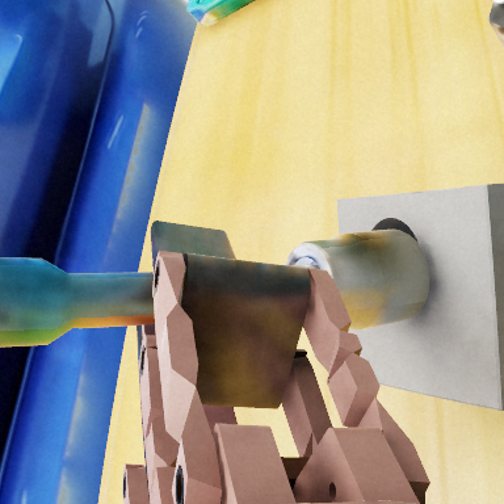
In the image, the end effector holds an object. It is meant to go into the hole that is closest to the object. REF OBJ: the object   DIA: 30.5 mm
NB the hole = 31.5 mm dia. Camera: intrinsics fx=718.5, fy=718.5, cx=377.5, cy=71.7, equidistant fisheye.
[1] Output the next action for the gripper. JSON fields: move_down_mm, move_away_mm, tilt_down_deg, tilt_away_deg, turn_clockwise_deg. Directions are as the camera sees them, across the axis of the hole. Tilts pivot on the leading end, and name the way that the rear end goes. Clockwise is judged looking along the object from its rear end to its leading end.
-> {"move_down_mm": -3.9, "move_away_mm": 6.3, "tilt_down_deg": 0, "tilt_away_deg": 4, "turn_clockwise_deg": 0}
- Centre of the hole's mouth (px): (392, 263)
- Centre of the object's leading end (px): (397, 274)
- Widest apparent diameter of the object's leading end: 92 px
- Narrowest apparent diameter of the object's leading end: 62 px
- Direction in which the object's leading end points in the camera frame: [0.75, 0.08, 0.65]
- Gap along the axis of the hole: 4 mm
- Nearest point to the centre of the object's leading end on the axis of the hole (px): (384, 264)
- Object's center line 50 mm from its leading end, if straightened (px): (262, 292)
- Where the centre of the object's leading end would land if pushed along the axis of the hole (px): (406, 273)
